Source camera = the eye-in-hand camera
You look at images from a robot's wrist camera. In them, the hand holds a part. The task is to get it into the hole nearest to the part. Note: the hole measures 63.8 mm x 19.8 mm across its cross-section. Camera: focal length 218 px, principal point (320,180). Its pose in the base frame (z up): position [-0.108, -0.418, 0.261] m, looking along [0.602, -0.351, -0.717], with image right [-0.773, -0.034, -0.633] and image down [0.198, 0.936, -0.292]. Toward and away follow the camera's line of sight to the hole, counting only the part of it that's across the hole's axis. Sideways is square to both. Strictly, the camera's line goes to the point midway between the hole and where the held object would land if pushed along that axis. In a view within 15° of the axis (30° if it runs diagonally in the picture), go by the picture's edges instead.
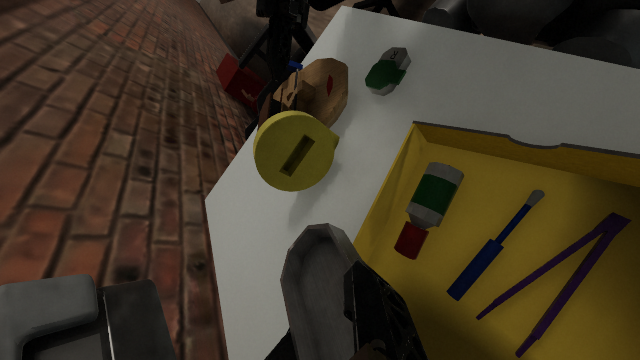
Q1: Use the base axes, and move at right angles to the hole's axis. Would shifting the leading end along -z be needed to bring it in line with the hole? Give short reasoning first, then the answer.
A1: Move right ≈ 34.2 mm, along [-0.71, -0.51, -0.49]
Move farther from the camera ≈ -3.0 mm, along [0.22, 0.50, -0.84]
z: 34.2 × -0.49 + -3.0 × -0.84 = -14.2 mm
Answer: yes

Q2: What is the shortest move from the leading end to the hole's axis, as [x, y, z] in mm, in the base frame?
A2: [-25.1, -18.9, -14.1]

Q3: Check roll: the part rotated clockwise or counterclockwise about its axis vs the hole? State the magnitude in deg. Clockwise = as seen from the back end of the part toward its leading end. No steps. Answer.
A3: 2° clockwise

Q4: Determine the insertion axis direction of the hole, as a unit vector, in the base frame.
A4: [0.67, -0.70, -0.25]

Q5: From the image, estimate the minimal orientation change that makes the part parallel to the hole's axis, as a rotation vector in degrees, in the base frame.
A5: [0, 0, 1]

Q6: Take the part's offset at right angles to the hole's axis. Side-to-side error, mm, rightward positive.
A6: -34.2 mm

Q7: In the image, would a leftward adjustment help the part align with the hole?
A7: No

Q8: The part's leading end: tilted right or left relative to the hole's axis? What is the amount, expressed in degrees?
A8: 1° right
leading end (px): (305,240)
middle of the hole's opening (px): (297,156)
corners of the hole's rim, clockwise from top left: (304,134), (315,141), (290,177), (278,171)
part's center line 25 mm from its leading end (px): (314,263)
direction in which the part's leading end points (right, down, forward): [-0.32, -0.46, 0.83]

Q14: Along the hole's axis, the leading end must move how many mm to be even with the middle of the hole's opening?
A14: Unclear from this far: about 121 to 153 mm. A closer look would settle it.
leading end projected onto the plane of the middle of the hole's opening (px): (276,169)
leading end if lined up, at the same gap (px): (339,218)
